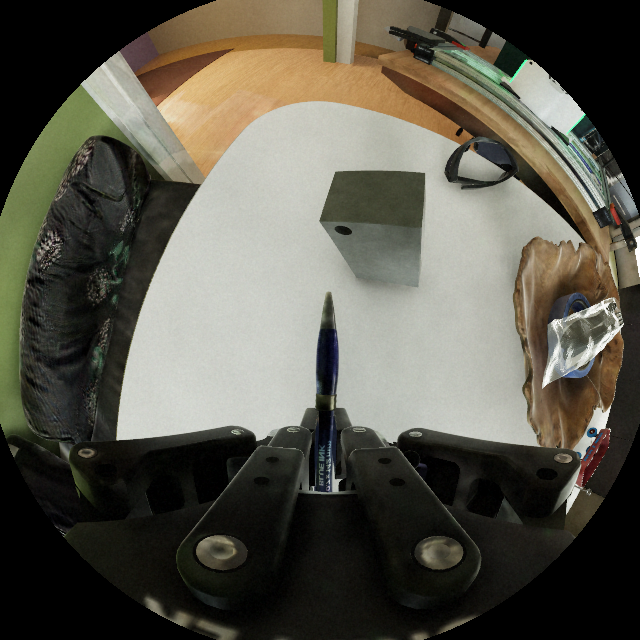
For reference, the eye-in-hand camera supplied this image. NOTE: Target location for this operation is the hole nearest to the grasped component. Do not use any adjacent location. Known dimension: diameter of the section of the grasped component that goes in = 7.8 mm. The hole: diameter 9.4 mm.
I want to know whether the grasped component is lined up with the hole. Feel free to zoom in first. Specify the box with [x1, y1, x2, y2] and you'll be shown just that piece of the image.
[220, 210, 390, 380]
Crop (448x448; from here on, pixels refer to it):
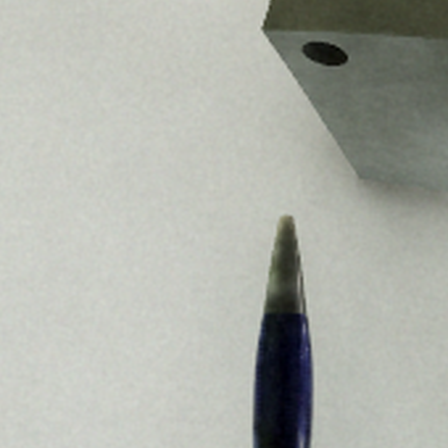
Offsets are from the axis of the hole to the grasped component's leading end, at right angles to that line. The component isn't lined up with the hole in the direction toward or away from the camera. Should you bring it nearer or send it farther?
Nearer
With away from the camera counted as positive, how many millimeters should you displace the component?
-5.9 mm
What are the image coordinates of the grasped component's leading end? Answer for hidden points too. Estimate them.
(286, 215)
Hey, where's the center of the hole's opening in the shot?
(324, 54)
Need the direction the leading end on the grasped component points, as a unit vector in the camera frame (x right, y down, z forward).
[0.02, -0.99, 0.11]
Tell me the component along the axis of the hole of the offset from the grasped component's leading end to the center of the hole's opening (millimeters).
33.0 mm
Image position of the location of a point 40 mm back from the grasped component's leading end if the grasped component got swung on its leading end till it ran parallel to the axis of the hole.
(233, 418)
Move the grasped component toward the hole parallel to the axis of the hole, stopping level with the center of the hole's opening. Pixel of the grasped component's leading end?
(325, 68)
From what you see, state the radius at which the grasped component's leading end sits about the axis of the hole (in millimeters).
6.0 mm
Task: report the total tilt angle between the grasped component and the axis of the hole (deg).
13°
